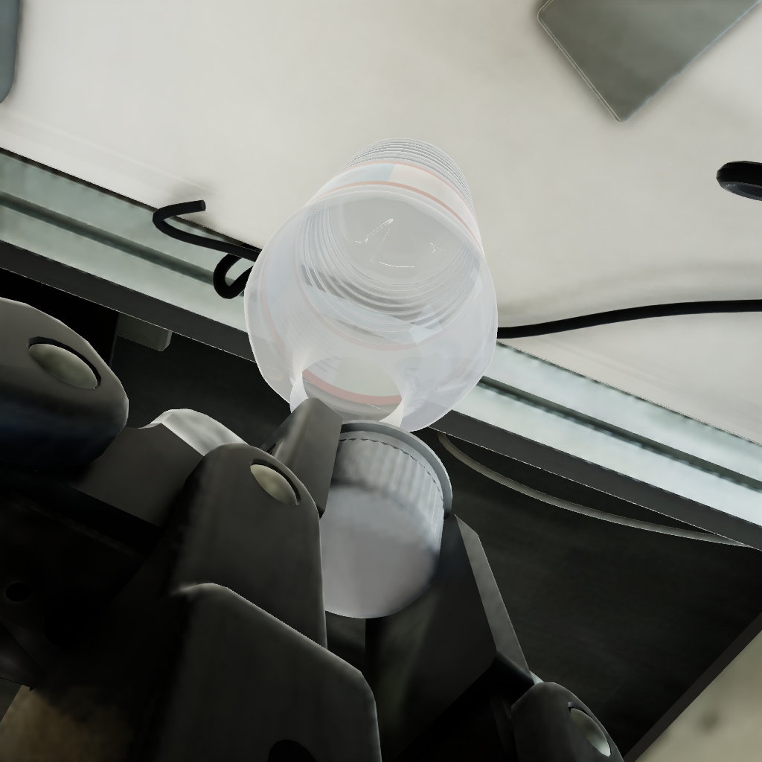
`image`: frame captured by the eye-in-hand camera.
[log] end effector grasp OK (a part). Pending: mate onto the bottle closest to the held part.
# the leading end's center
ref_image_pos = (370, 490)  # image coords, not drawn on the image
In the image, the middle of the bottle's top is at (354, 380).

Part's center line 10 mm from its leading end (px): (358, 527)
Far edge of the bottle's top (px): (344, 426)
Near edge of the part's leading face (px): (387, 421)
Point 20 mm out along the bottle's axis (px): (340, 429)
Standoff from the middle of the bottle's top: 0.0321 m
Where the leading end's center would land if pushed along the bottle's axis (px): (385, 399)
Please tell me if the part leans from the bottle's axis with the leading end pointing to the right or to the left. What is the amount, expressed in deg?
5° right
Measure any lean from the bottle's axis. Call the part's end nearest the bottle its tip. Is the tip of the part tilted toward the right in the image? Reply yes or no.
yes
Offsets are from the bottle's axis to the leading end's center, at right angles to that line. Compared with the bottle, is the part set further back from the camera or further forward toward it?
Further back
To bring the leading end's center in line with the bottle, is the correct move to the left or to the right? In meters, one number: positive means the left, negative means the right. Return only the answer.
0.0075
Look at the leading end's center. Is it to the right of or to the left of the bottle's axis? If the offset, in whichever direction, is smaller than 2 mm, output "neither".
Right
